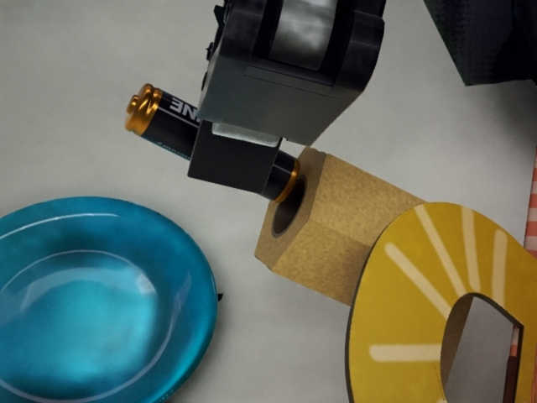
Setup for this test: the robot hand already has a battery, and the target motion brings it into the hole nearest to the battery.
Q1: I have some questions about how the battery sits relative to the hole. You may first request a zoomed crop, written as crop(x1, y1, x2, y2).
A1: crop(120, 80, 340, 300)
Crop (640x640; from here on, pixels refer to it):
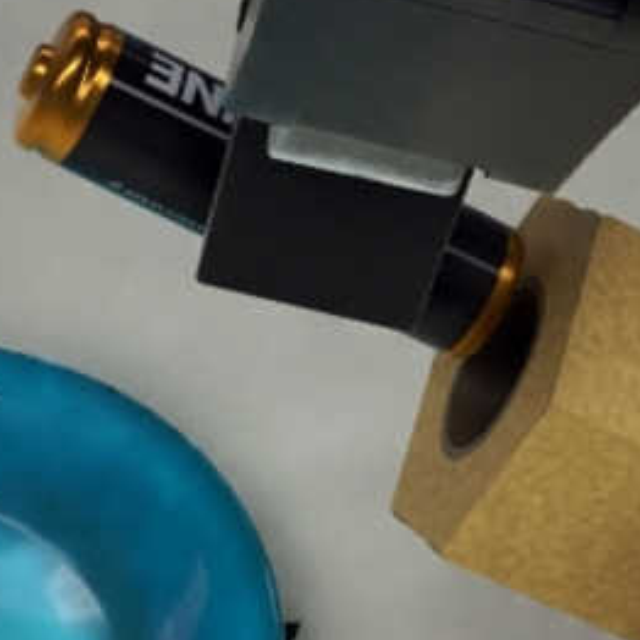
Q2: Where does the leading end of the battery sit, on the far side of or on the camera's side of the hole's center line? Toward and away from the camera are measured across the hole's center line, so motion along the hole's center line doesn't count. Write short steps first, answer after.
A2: Leading end at (492, 298), hole at (491, 367)
Gap along the axis ≈ 1.7 mm
Pushed straight in, it lands at (506, 305)
Its miss has a component of 13.1 px away from the camera
Scale that way ≈ 3.16 px/mm
Offset = 13.1 / 3.16 = 4.1 mm
Final answer: far side
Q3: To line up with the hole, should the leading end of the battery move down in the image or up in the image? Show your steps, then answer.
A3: Leading end at (492, 298), hole at (491, 367)
Gap along the axis ≈ 1.7 mm
Pushed straight in, it lands at (506, 305)
Its miss has a component of 63.1 px up in the image
Scale that way ≈ 10.3 px/mm
Offset = 63.1 / 10.3 = 6.1 mm
Final answer: down
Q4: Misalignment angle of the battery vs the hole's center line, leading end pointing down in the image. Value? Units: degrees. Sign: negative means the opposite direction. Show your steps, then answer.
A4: Leading end at (492, 298)
50 mm back along its center line: (30, 68)
If it were straight, that would be at (26, 77)
The difference has a component of 9.9 px up in the image
At about 10.8 px/mm, that's 9.9 / 10.8 = 0.9 mm
Its rear end leans asin(0.9 / 50) = 1° that way, so its leading end points down in the image
Final answer: 1
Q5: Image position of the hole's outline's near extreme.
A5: (517, 380)
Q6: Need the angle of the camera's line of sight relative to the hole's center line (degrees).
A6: 72°
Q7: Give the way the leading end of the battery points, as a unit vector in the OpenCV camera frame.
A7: [0.86, 0.42, 0.28]
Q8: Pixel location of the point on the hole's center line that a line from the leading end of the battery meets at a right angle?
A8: (476, 360)
